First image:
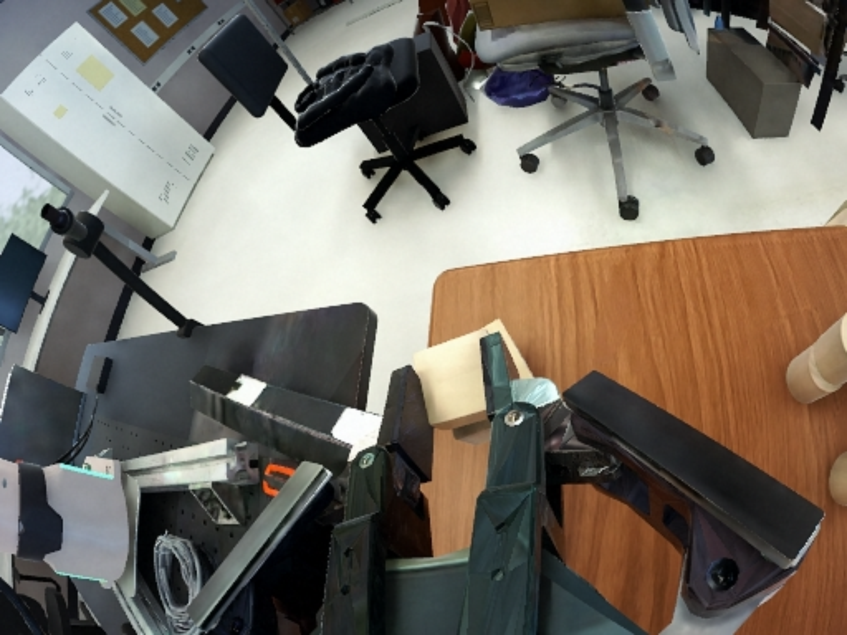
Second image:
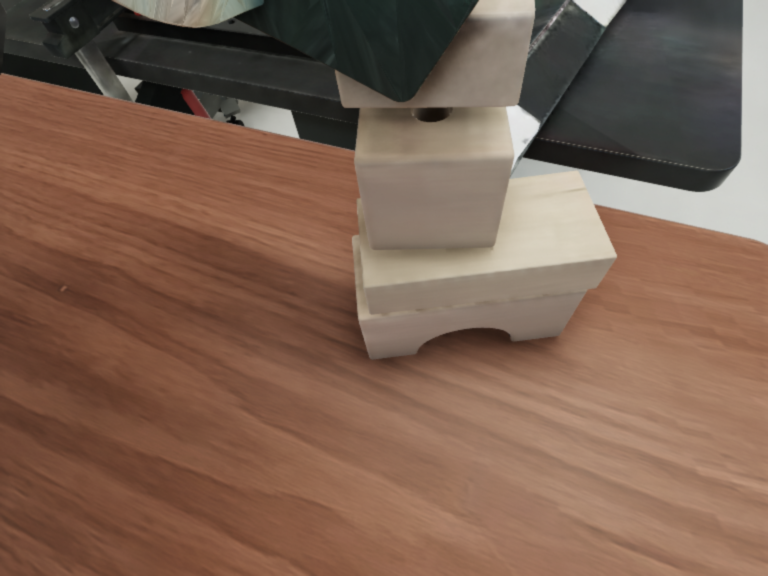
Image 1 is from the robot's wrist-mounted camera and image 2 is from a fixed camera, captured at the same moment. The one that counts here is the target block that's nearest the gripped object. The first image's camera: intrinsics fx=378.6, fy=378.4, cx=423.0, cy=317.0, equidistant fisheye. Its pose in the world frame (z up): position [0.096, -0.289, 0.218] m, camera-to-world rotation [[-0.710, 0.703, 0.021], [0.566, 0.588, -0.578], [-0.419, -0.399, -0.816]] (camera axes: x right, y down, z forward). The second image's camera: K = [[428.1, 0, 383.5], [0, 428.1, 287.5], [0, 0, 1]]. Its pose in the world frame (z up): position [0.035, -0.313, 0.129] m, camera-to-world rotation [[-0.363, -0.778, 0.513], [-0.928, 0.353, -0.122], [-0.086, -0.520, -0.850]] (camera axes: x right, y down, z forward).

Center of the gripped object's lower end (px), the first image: [468, 386]
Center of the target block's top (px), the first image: [476, 393]
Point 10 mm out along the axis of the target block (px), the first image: [468, 388]
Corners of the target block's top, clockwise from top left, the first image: [435, 374], [497, 347], [522, 414], [453, 440]
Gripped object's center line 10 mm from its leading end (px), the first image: [460, 379]
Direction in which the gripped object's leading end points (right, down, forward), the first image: [0.41, 0.40, 0.82]
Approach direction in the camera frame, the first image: [0.42, 0.40, 0.82]
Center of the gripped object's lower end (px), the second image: [432, 56]
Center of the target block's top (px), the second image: [431, 108]
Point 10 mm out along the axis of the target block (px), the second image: [431, 61]
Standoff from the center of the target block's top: 11.1 mm
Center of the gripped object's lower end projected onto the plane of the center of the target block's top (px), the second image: [432, 110]
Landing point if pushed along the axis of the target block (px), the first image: [477, 392]

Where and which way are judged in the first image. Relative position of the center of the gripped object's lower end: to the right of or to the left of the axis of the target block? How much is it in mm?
Right, 0.4 mm

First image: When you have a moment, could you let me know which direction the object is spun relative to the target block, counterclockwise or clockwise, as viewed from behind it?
Clockwise

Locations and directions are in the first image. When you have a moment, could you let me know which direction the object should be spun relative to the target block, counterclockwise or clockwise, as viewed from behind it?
Counterclockwise
